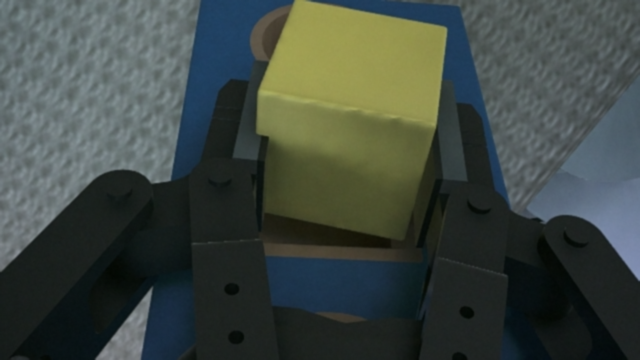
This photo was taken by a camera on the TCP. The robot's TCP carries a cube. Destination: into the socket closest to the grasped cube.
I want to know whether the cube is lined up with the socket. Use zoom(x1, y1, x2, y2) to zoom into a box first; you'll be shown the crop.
zoom(150, 10, 500, 360)
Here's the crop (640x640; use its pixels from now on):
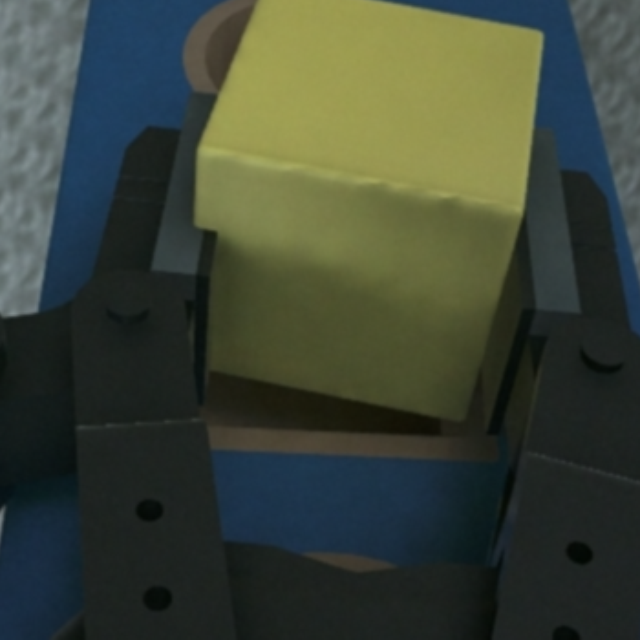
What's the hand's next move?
Twist the cube 12° anticlockwise, as seen from its rear end. Move the cube 2.8 mm to the left and 2.7 mm toward the viewer. Then guide it straight in.
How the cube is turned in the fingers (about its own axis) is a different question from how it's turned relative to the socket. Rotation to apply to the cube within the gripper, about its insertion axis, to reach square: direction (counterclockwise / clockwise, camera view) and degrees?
counterclockwise, 8°
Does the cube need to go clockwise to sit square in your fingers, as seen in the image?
No
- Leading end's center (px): [348, 299]
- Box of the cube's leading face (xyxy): [186, 190, 490, 426]
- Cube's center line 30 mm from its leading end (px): [376, 125]
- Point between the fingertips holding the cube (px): [362, 191]
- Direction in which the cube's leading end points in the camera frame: [-0.09, 0.69, 0.72]
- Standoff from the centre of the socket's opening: 2.6 mm
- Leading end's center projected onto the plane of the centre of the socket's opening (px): [345, 312]
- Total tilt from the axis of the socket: 2°
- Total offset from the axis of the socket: 3.9 mm
